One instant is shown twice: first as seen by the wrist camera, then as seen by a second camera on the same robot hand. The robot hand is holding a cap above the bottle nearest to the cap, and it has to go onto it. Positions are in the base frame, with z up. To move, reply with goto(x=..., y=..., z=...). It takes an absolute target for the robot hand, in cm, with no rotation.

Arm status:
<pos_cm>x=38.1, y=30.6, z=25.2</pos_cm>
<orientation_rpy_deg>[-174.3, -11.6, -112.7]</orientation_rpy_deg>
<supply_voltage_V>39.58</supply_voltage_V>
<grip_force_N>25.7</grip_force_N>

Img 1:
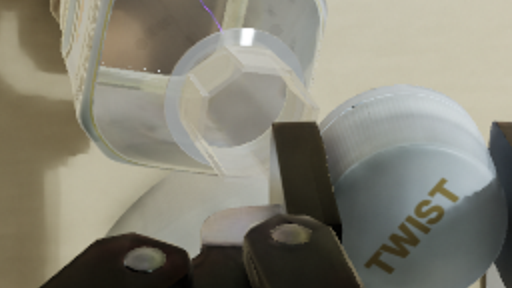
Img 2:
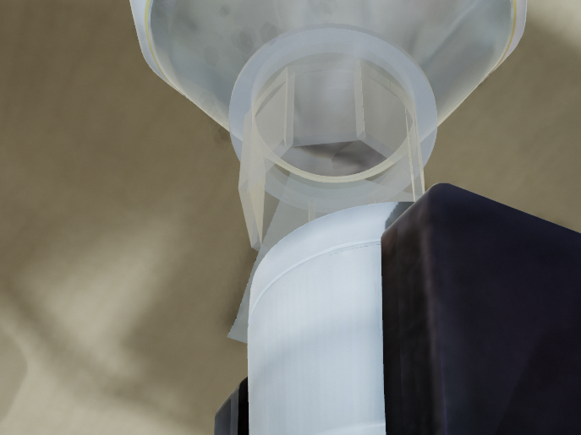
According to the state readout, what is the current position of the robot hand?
x=38.1, y=30.6, z=25.2
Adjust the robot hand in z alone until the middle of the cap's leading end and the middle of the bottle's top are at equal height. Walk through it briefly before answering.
Now at x=38.1, y=30.6, z=25.2
Move by x=0.0, y=0.0, z=-3.4
x: 38.1 + 0.0 = 38.1
y: 30.6 + 0.0 = 30.6
z: 25.2 - 3.4 = 21.8
So: goto(x=38.1, y=30.6, z=21.8)
